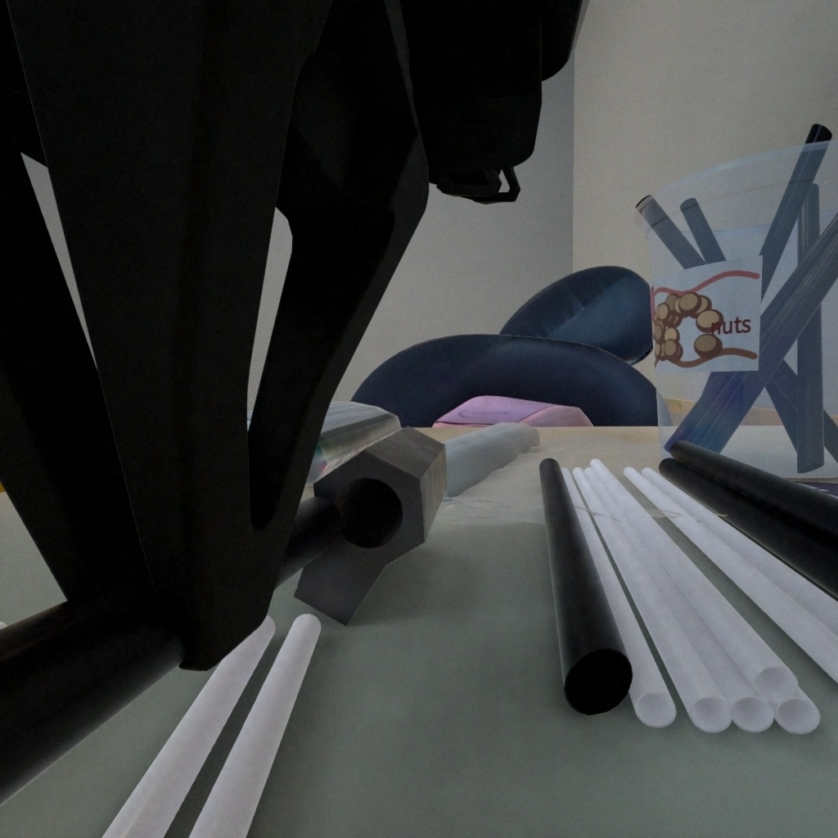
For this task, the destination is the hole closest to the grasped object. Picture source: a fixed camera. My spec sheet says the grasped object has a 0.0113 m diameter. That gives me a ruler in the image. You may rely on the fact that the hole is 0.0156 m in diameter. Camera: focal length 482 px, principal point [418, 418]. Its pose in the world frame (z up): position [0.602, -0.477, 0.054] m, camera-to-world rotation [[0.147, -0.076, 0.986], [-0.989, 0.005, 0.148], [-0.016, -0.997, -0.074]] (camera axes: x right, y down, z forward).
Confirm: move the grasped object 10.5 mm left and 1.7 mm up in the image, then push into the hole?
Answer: No. That move goes the wrong way. Swing the grasped object's rear end 5 degrees down in the image, pivoting on its leading end. Shift the grasped object 10.5 mm right and 1.7 mm up in the image. Then push it straight in.
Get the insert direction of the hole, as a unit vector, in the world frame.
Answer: [1.00, 0.00, 0.00]
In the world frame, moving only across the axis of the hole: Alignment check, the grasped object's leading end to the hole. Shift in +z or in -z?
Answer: +z
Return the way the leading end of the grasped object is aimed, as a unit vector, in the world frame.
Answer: [1.00, 0.01, -0.08]
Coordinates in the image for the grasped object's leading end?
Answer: [316, 523]
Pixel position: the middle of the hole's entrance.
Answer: [367, 513]
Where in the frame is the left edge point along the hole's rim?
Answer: [332, 511]
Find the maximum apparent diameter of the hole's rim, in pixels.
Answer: 72
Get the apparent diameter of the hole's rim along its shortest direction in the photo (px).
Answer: 67
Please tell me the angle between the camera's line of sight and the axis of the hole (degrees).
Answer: 21
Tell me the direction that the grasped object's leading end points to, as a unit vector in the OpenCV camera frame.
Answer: [0.14, 0.01, 0.99]
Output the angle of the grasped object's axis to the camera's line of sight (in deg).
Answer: 23
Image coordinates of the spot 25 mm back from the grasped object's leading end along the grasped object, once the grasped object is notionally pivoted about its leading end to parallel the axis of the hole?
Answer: [262, 566]
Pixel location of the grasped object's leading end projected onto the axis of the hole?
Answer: [363, 517]
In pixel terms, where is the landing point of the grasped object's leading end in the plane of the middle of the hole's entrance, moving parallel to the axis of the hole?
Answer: [321, 519]
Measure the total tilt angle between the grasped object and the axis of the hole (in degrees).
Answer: 5
